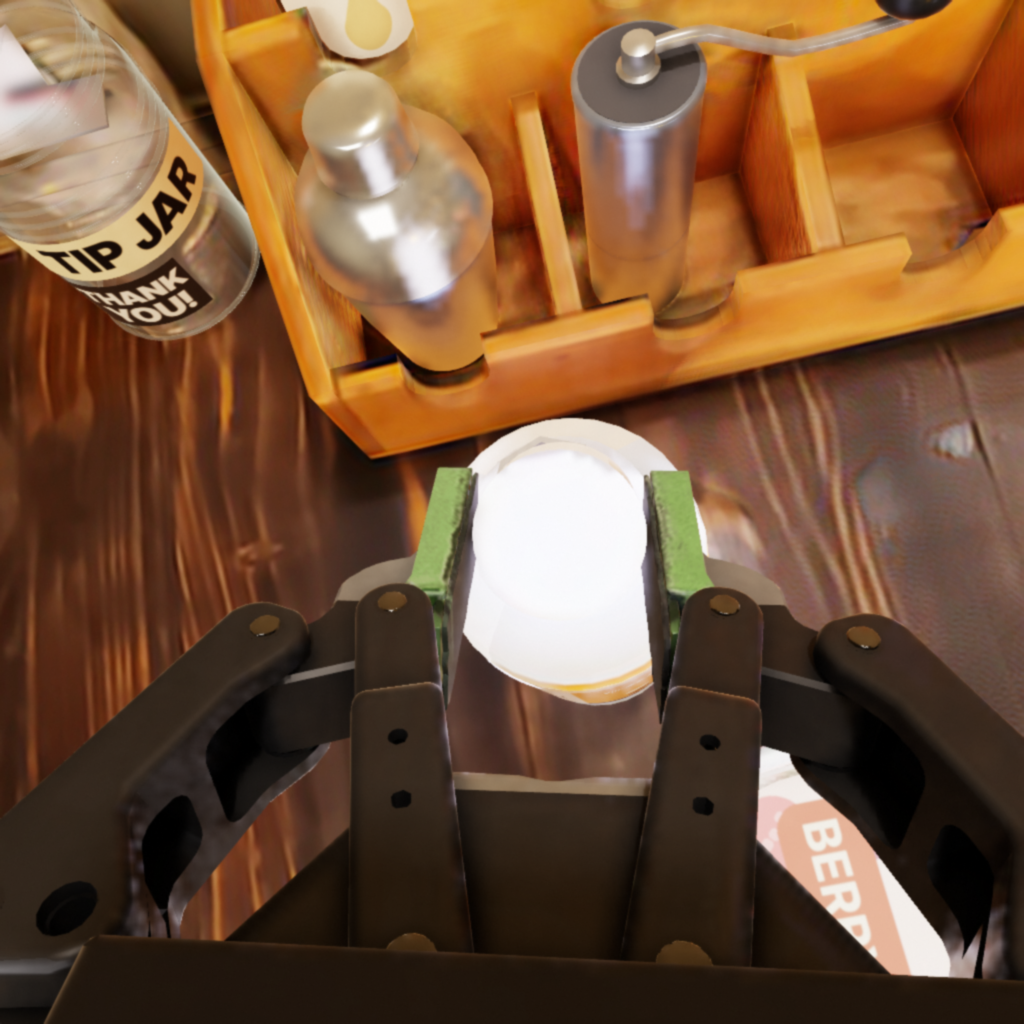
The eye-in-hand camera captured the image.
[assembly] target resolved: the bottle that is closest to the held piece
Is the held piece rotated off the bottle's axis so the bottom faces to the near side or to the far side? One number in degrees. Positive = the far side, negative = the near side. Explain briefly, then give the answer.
Bottom at (561, 519)
20 mm back along its center line: (558, 538)
If it were straight, that would be at (552, 493)
The difference has a component of 41.8 px to the near side
At about 5.14 px/mm, that's 41.8 / 5.14 = 8.1 mm
Its tail end leans asin(8.1 / 20) = 24° that way, so its bottom points to the far side
=> 24
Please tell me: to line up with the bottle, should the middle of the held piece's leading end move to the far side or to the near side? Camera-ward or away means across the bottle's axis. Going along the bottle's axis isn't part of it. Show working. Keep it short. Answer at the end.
Bottom at (561, 519), bottle at (549, 493)
Gap along the axis ≈ 7.4 mm
Pushed straight on, it lands at (564, 528)
Its miss has a component of 38.0 px to the near side
Scale that way ≈ 4.32 px/mm
Offset = 38.0 / 4.32 = 8.8 mm
=> far side
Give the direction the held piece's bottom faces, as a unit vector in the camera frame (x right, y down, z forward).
[0.09, -0.16, 0.98]
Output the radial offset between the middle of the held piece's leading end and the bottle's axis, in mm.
8.8 mm
